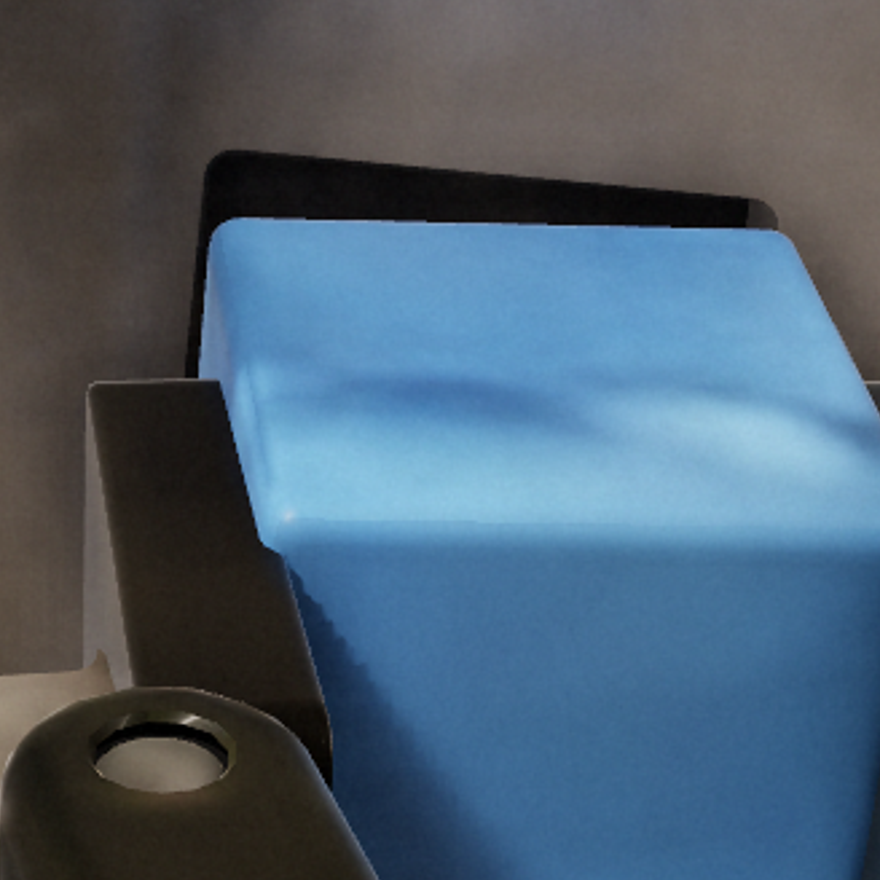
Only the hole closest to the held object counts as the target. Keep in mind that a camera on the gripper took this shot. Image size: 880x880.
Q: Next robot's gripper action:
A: Swing the held object's rear end 5° to the left and 19° toward the top of the picture, pivoting on its leading end. Roll it 2° clockwise, as seen from its rear end. Then guide it straight in.
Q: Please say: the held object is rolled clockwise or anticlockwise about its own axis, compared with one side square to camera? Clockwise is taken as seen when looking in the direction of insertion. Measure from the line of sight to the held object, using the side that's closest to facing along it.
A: Clockwise
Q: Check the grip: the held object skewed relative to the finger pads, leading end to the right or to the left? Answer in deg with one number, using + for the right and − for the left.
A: 0
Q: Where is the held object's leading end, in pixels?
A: [472, 454]
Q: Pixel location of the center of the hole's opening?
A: [462, 438]
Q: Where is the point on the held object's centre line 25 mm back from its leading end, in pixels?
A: [555, 732]
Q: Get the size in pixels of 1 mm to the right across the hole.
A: 18.9
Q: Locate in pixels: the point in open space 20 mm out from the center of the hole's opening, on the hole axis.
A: [492, 521]
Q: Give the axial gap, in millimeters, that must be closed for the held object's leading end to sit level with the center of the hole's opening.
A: Can't tell exactly when looking along the axis: roughly 0 to 16 mm. A side view would help.
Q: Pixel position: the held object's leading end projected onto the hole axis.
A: [470, 460]
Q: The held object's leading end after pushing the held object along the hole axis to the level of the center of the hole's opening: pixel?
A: [464, 433]
